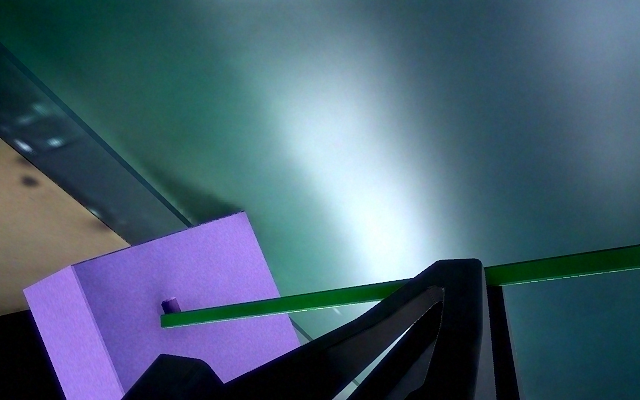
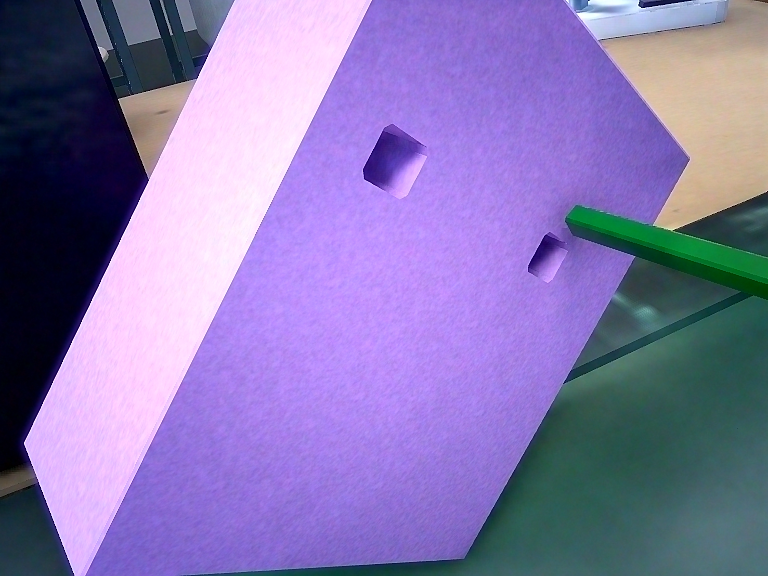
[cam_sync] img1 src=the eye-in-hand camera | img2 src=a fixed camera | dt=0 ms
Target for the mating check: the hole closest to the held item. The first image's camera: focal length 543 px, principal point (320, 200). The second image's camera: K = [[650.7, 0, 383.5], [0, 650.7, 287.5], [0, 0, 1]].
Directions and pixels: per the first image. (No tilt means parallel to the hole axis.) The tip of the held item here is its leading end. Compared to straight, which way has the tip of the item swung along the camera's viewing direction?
Away from the camera
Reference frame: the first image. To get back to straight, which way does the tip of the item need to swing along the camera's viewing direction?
Toward the camera
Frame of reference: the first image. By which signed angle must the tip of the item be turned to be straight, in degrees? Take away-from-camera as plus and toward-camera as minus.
-2.0°
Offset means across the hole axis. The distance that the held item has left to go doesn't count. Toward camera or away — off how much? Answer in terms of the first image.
8.5 mm toward the camera.
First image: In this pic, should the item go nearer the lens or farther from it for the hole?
Farther
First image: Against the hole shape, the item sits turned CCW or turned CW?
CW
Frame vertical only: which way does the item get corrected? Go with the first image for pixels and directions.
Toward the top
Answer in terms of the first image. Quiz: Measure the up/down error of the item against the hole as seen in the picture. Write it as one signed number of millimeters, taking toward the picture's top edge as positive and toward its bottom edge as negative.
-3.5 mm
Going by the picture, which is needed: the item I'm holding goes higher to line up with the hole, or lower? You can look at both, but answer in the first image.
higher
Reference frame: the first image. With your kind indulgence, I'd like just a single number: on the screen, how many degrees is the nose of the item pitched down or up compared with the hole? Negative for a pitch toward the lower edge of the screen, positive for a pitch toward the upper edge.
+8.0°
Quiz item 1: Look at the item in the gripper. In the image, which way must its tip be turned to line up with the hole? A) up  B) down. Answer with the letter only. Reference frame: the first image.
B
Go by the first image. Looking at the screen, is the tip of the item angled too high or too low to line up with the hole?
Too high
